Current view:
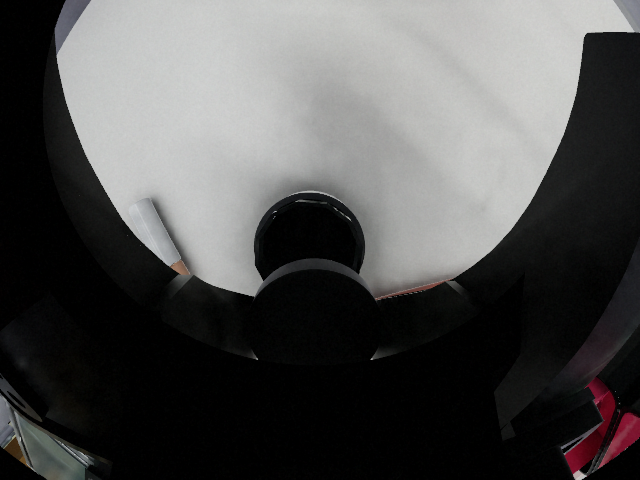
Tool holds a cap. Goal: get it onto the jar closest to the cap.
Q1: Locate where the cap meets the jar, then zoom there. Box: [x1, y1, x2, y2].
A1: [110, 110, 430, 430]
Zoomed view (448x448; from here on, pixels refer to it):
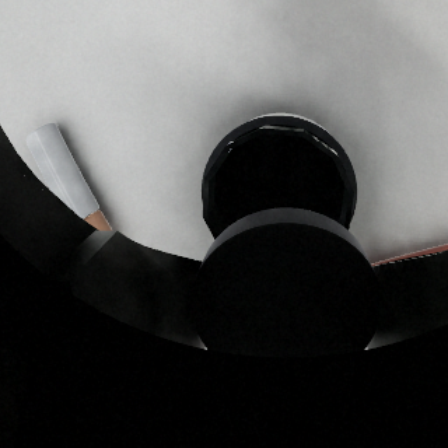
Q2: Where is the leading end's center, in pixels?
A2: [286, 290]
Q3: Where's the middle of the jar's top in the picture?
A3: [277, 205]
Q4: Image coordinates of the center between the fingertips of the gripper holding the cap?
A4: [286, 261]
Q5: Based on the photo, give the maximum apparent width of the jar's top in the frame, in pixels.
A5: 152 px
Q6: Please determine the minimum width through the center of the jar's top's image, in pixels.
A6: 144 px
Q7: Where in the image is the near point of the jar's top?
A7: [283, 128]
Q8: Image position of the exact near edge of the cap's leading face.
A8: [293, 207]
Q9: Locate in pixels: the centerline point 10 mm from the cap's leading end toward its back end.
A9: [286, 309]
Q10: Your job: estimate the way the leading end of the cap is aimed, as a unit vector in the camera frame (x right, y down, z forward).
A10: [-0.02, -0.23, 0.97]
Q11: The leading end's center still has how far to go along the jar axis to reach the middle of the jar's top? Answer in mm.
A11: 6 mm
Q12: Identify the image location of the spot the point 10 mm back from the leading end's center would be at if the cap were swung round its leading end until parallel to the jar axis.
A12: [285, 308]
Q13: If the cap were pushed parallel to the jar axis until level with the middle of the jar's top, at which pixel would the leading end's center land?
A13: [286, 280]
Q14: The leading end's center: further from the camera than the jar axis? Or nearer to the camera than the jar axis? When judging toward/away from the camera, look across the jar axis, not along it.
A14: Further
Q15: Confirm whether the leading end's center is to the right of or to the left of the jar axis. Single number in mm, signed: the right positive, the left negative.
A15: 4
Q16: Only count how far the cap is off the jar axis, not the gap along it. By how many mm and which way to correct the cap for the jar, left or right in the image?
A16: 4 mm left
